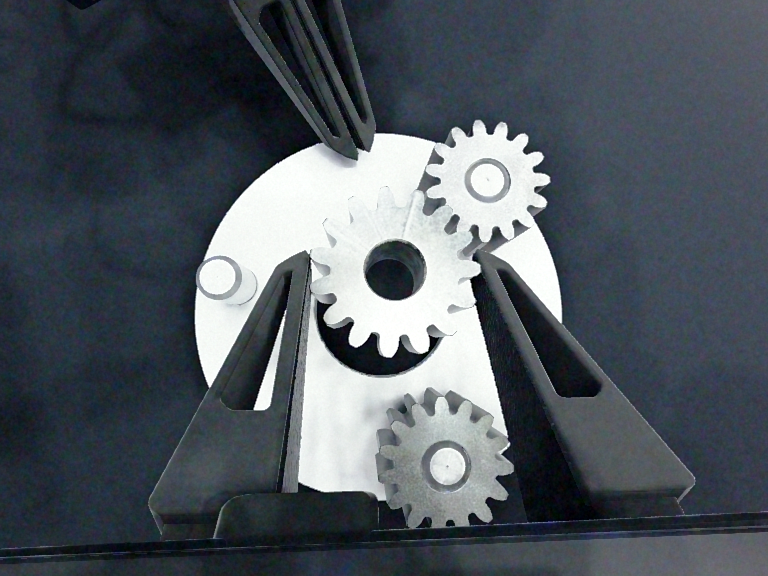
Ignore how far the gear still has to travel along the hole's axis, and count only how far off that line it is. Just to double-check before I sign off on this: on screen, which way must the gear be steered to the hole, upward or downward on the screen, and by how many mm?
Downward, 5.5 mm
